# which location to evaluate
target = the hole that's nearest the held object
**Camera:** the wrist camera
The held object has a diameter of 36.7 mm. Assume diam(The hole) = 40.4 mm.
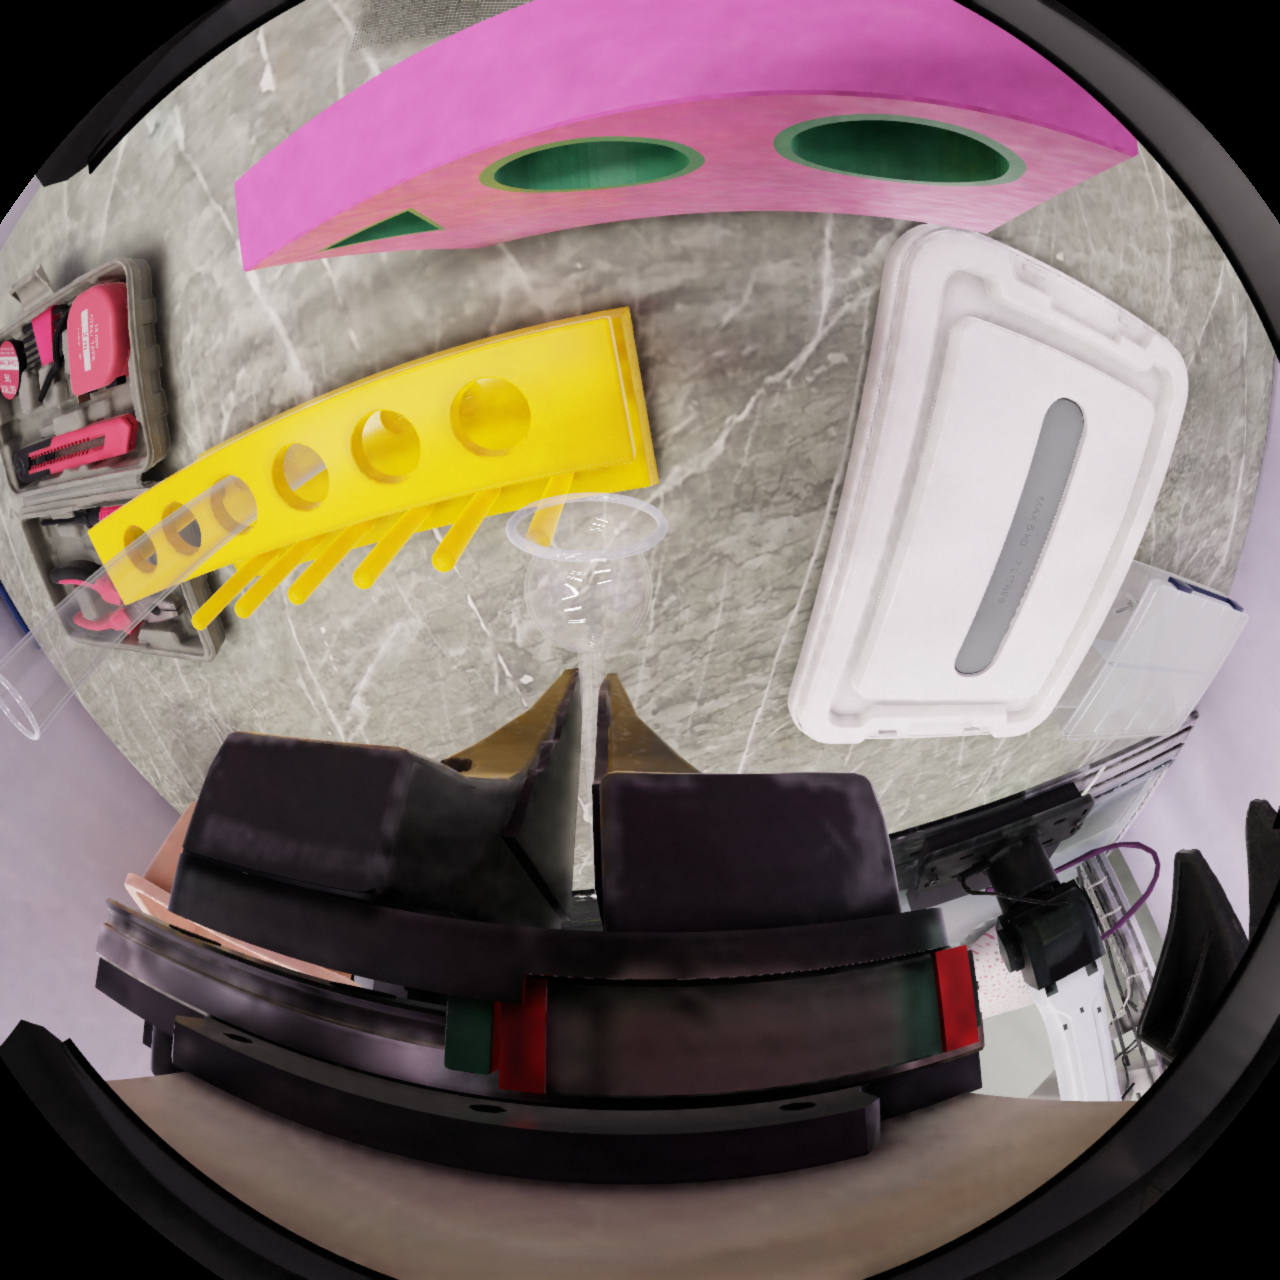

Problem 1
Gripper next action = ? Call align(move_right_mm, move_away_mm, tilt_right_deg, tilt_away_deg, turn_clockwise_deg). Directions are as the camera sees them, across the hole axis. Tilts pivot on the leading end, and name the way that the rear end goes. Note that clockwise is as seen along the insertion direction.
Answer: align(7.8, 10.2, 5, 0, 0)

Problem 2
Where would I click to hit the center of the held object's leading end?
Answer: (587,518)

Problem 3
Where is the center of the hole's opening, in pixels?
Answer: (591,168)

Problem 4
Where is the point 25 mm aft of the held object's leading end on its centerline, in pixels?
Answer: (589,611)

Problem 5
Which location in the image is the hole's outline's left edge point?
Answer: (494,180)

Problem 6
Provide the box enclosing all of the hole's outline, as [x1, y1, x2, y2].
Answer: [494, 141, 689, 189]

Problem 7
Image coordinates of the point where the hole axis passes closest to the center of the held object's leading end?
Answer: (618,498)

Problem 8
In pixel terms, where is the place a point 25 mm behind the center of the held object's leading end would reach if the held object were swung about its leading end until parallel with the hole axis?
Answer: (598,610)
